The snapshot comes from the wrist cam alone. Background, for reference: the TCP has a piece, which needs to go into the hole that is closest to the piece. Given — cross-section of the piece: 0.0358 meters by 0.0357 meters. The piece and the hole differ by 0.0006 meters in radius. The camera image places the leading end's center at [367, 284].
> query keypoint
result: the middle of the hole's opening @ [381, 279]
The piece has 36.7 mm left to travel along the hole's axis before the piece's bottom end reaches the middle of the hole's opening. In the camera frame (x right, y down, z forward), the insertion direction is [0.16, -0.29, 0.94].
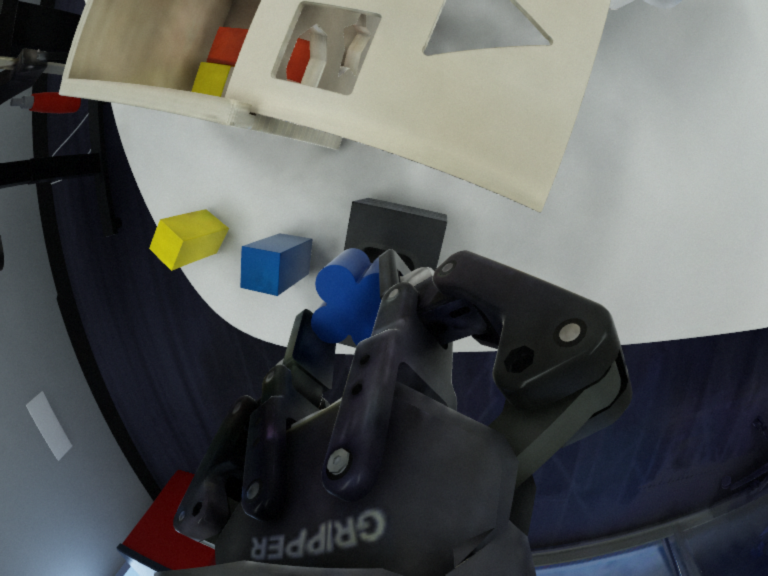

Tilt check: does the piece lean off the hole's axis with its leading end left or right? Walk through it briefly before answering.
Leading end at [367, 284]
30 mm back along its center line: [357, 303]
If it were straight, that would be at [353, 303]
The difference has a component of 3.7 px right
At about 2.2 px/mm, that's 3.7 / 2.2 = 1.7 mm
Its tail end leans asin(1.7 / 30) = 3° that way, so its leading end points left
Answer: left
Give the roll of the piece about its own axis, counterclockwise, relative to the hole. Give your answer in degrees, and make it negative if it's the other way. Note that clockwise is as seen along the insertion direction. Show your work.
Across its leading end, its midline runs from [335, 278] to [401, 291]
Matched to the hole, that would run from [335, 277] to [401, 292]
So it's rolled about 1° counterclockwise
Answer: 1
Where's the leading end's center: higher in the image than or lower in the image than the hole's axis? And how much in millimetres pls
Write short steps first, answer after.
Leading end at [367, 284], hole at [381, 279]
Gap along the axis ≈ 36.7 mm
Pushed straight in, it lands at [380, 268]
Its miss has a component of 11.2 px toward the top of the picture
Scale that way ≈ 1.56 px/mm
Offset = 11.2 / 1.56 = 7.2 mm
Answer: 7.2 mm higher
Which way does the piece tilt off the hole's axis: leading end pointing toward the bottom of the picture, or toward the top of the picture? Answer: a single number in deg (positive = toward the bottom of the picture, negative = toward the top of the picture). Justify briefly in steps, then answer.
Leading end at [367, 284]
30 mm back along its center line: [357, 303]
If it were straight, that would be at [353, 303]
The difference has a component of 0.7 px toward the top of the picture
At about 2.13 px/mm, that's 0.7 / 2.13 = 0.3 mm
Its tail end leans asin(0.3 / 30) = 1° that way, so its leading end points toward the bottom of the picture
Answer: 1
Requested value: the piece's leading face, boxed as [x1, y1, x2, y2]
[330, 245, 407, 322]
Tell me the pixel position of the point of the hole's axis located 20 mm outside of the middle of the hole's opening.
[376, 288]
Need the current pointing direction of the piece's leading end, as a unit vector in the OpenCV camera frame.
[0.11, -0.28, 0.95]
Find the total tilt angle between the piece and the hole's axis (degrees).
3
